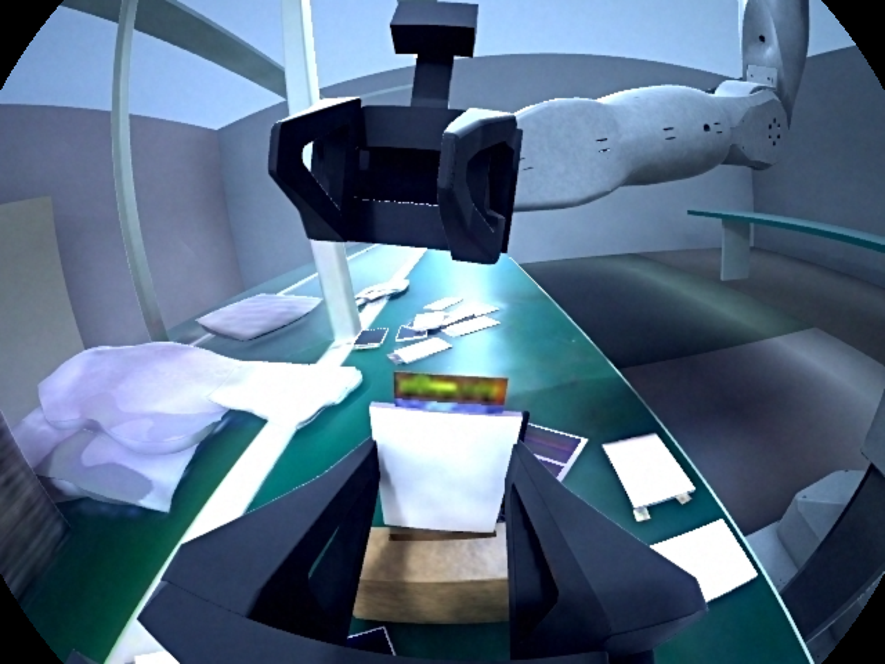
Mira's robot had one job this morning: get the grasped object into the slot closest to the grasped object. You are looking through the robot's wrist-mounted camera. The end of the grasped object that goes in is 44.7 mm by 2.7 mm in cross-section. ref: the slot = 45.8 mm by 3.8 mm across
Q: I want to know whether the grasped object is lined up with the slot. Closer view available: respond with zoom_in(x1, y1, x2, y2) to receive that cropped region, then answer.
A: zoom_in(330, 370, 600, 640)
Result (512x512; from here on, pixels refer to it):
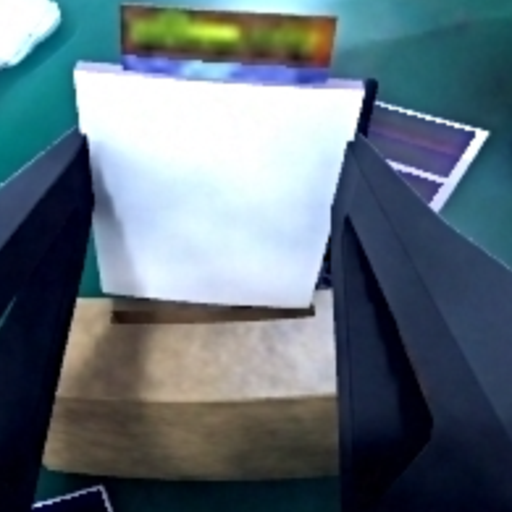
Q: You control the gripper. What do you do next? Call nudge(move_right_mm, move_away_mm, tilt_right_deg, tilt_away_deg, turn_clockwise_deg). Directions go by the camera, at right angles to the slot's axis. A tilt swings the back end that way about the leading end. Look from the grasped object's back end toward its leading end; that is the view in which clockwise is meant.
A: nudge(0.0, -0.4, -10, 9, 0)
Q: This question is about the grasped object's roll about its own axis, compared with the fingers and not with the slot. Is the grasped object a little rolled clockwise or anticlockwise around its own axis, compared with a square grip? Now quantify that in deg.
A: 0°
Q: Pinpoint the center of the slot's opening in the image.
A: [210, 316]
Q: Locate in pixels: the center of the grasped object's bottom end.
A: [205, 298]
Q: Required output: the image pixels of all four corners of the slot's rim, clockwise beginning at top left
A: [112, 310], [314, 303], [315, 316], [109, 323]
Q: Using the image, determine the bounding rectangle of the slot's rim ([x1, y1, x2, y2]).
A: [109, 303, 315, 323]
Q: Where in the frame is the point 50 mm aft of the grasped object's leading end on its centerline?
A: [217, 141]
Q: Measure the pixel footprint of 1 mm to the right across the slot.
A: 4.5
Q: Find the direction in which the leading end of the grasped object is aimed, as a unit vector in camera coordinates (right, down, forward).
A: [-0.05, 0.90, 0.44]
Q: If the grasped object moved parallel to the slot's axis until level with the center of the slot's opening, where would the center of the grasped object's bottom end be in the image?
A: [210, 315]
